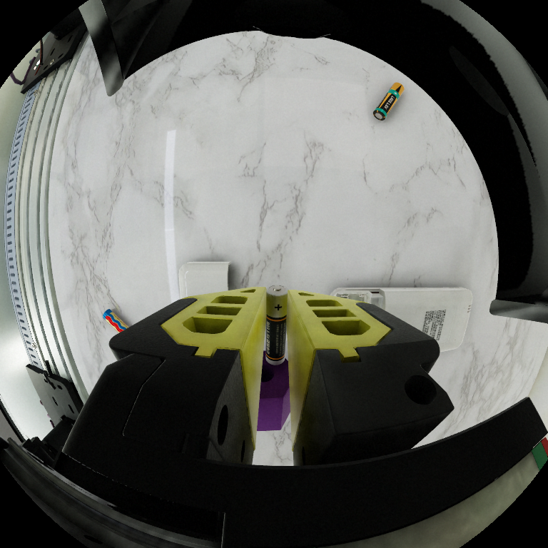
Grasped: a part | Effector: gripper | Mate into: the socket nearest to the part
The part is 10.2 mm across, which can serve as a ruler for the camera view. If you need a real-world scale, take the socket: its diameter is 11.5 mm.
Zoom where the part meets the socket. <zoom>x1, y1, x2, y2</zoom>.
<zoom>210, 300, 320, 410</zoom>
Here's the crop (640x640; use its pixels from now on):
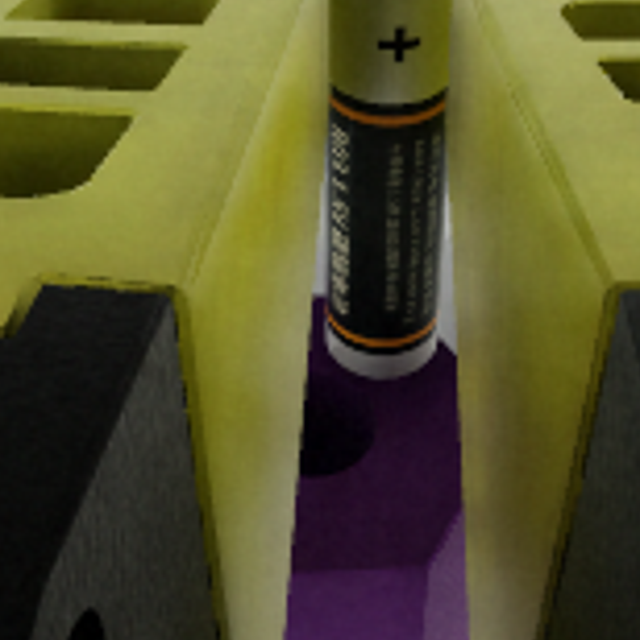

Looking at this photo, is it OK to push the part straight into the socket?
Not yet. Tilt the part's rear end 5.1 degrees toward the camera, pivoting on its leading end. Move the part 6 mm left and 9 mm toward the camera. Then guide it straight in.
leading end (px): (381, 342)
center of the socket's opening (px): (312, 424)
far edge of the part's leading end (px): (379, 304)
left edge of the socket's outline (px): (247, 424)
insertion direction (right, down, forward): [0.00, 0.85, 0.52]

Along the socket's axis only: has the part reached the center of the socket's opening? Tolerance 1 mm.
yes
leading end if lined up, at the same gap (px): (311, 419)
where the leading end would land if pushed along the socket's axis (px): (381, 347)
